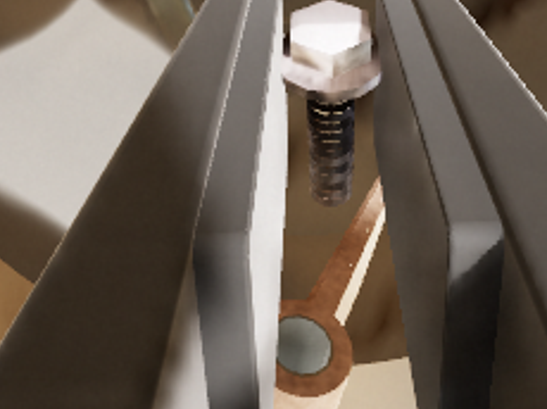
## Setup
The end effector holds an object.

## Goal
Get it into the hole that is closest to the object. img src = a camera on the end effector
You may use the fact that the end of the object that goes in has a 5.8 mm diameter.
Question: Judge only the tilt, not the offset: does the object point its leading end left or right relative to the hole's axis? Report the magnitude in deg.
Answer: 11 degrees right

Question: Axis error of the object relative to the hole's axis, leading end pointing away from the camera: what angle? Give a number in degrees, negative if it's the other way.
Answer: 16

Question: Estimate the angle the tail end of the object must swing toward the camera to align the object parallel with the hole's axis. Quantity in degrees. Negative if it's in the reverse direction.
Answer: -16

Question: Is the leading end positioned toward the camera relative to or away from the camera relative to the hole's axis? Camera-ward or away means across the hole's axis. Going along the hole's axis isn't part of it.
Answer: Away

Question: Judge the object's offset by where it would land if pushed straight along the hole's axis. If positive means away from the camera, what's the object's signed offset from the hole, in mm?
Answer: +1.9 mm

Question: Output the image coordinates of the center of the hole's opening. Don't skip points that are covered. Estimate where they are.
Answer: [300, 344]

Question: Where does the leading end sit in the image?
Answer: [331, 192]

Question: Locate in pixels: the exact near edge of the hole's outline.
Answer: [292, 371]

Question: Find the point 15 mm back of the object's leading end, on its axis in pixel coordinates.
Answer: [330, 109]

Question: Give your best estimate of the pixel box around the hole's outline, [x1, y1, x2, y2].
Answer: [271, 317, 330, 373]

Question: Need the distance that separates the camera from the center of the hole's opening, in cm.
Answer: 10.4 cm

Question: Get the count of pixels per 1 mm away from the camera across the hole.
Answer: 6.2

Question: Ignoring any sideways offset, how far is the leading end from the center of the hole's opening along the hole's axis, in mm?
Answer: 24.6 mm

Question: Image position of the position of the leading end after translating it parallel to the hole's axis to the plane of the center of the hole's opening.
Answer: [287, 327]
